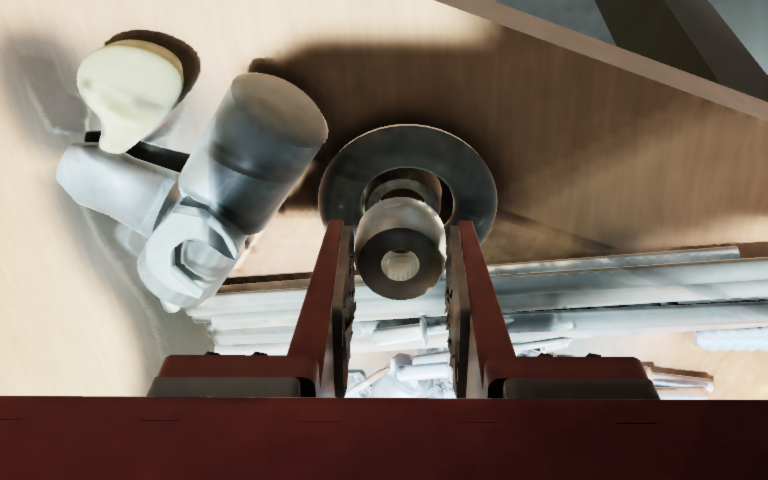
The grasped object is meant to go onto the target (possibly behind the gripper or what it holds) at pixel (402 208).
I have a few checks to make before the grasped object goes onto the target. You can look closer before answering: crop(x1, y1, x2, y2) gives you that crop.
crop(280, 40, 530, 290)
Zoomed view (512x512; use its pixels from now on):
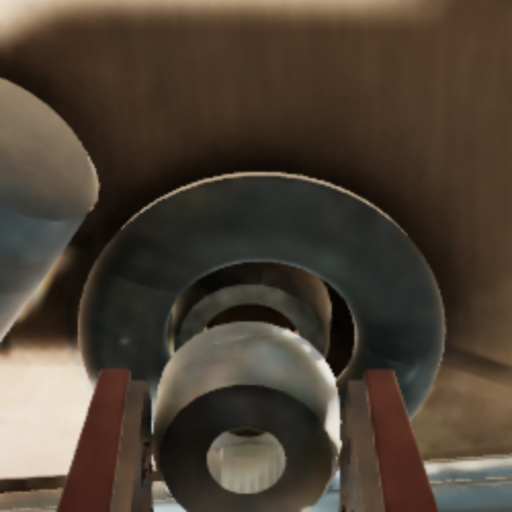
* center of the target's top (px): [250, 345]
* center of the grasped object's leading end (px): [247, 402]
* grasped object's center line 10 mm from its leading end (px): [246, 443]
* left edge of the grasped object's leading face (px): [156, 400]
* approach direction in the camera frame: [0.03, -0.60, 0.80]
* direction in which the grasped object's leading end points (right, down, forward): [0.03, -0.49, 0.87]
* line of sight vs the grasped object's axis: 29°
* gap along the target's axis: 25.6 mm
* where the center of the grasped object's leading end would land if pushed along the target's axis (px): [250, 291]

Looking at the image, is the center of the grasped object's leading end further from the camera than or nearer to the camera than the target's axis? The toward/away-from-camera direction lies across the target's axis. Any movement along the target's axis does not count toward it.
nearer

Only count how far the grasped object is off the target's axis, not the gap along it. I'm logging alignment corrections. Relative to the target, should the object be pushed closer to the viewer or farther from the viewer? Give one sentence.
It should be pushed farther from the viewer.

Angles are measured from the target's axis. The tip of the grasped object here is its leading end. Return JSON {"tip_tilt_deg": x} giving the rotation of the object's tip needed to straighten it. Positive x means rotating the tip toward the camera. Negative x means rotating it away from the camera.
{"tip_tilt_deg": 7}

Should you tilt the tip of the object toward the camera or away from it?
toward
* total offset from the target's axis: 9.0 mm
